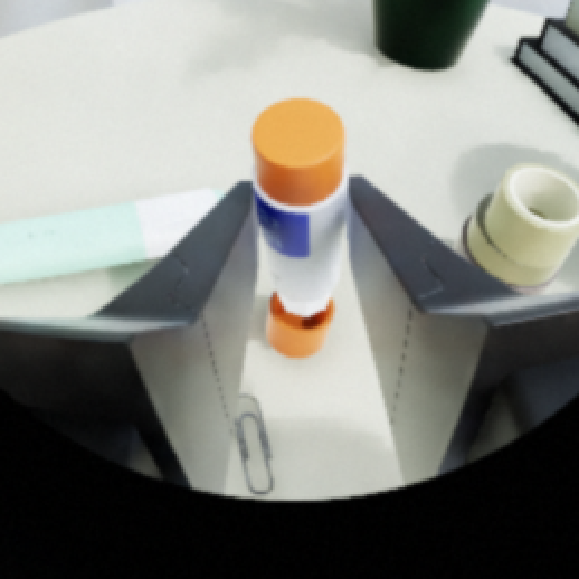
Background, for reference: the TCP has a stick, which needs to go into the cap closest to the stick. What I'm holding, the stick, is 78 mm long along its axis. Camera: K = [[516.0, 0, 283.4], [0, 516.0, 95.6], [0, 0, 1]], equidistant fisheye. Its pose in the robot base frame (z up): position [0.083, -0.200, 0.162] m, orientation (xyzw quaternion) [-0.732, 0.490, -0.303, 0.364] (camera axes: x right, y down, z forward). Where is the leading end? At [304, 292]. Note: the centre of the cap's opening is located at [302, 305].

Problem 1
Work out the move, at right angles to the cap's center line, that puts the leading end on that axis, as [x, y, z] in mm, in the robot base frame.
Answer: [0.2, 0.0, 0.0]
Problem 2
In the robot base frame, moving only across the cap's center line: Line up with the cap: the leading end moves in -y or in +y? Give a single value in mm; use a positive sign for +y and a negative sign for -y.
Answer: 0.0
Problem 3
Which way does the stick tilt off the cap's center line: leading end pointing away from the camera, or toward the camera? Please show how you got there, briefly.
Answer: If it were straight, the stick would be seen about 35° from end-on
It's seen about 23° from end-on
Its back end leans 35 - 23 = 12° toward the camera, so its leading end points away from the camera
Answer: away
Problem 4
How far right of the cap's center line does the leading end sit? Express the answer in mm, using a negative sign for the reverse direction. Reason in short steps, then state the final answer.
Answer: Leading end at [304, 292], cap at [302, 305]
Gap along the axis ≈ 8.0 mm
Pushed straight in, it lands at [302, 306]
Its miss has a component of 0.1 px left
Scale that way ≈ 3.08 px/mm
Offset = 0.1 / 3.08 = 0.0 mm
Answer: 0.0
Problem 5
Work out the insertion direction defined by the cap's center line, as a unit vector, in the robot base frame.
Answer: [0.00, 0.00, -1.00]
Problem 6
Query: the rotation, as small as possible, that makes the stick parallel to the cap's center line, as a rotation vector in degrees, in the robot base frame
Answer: [4, 13, 0]
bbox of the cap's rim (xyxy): [274, 283, 330, 329]
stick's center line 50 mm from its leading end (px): [301, 208]
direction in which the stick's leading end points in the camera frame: [0.05, 0.71, 0.71]
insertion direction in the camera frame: [-0.09, 0.83, 0.55]
